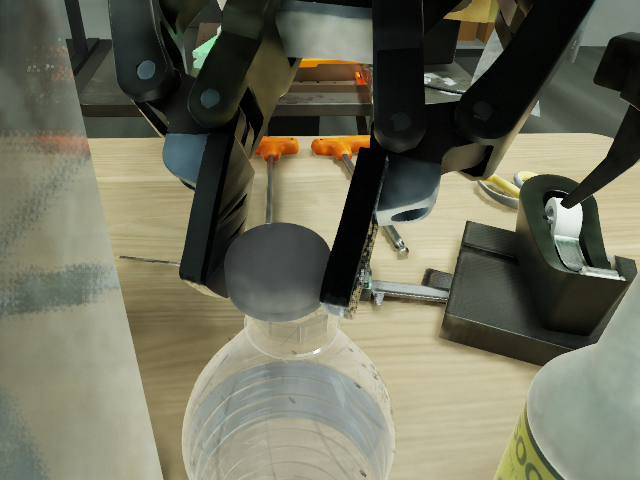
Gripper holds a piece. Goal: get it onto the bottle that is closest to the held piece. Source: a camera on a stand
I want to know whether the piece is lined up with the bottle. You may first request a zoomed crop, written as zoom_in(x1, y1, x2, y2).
zoom_in(140, 230, 330, 420)
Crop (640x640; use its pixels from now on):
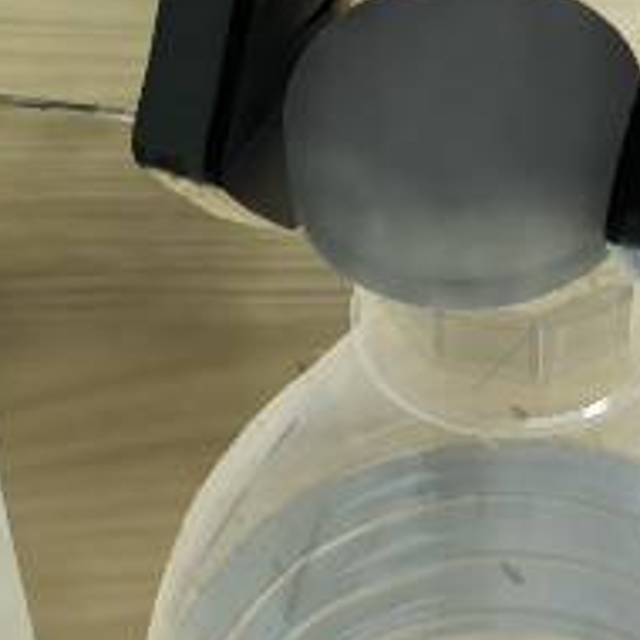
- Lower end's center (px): (470, 174)
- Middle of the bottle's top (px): (515, 230)
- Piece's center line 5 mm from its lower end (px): (468, 127)
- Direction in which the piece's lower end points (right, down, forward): [-0.02, 0.73, 0.68]
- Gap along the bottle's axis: 5.4 mm
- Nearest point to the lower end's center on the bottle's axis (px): (517, 176)

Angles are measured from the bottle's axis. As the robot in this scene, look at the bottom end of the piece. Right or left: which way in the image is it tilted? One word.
right

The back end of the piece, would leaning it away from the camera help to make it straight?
Yes

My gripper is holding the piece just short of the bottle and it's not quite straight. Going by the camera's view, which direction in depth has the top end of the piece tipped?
Toward the camera

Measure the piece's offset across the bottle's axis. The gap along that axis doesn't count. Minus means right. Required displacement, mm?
-3.4 mm

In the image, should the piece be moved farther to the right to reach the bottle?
Yes
